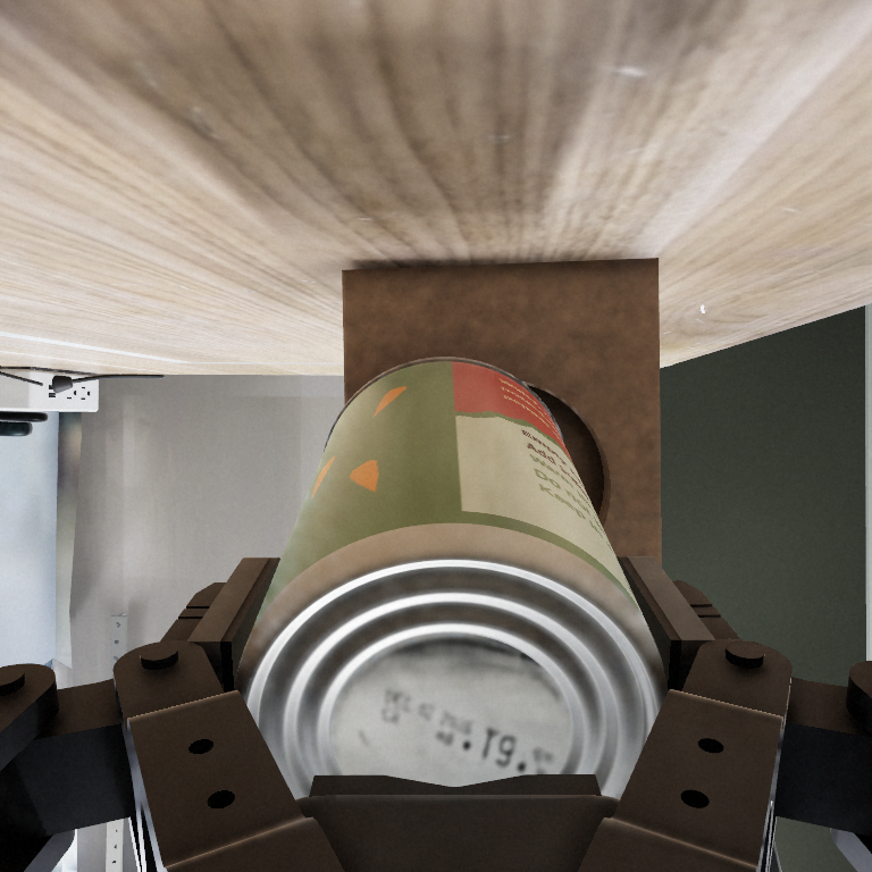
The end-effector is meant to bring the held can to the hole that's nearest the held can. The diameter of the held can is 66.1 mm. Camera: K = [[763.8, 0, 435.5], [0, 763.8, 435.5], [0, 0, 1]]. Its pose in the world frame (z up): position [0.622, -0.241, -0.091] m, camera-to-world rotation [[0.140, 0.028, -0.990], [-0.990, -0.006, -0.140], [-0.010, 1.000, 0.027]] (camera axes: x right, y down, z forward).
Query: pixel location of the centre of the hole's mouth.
[500, 487]
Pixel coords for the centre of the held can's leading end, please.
[445, 476]
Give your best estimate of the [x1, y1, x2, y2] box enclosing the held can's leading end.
[322, 356, 567, 583]
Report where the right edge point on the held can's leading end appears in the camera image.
[567, 472]
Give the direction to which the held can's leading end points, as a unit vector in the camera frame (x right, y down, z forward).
[0.00, -0.33, 0.94]
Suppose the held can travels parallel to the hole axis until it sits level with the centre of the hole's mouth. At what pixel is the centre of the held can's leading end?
[454, 467]
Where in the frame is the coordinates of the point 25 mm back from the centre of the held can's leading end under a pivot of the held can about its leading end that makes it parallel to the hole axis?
[435, 484]
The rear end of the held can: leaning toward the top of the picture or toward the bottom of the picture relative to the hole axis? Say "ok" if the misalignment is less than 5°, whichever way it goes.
down
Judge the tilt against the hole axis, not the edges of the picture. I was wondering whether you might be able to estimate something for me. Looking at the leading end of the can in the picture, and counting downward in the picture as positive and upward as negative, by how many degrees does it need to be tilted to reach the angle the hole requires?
+18°
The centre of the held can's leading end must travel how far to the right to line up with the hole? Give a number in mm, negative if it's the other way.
14
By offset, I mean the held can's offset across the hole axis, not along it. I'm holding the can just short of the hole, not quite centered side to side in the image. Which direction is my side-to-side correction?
Rightward.
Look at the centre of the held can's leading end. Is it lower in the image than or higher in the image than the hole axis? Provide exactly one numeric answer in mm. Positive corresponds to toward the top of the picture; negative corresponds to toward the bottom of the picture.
6
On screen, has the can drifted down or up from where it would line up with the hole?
Up
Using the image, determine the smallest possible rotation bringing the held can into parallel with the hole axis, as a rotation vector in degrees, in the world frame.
[-4, 17, 6]
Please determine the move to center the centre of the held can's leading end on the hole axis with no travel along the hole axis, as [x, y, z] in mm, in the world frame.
[3.4, -13.7, 6.0]
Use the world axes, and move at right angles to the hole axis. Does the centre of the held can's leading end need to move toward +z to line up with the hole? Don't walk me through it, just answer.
yes
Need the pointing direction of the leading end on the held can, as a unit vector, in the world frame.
[-0.94, -0.13, -0.30]
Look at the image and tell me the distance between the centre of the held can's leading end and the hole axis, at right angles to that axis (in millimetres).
15
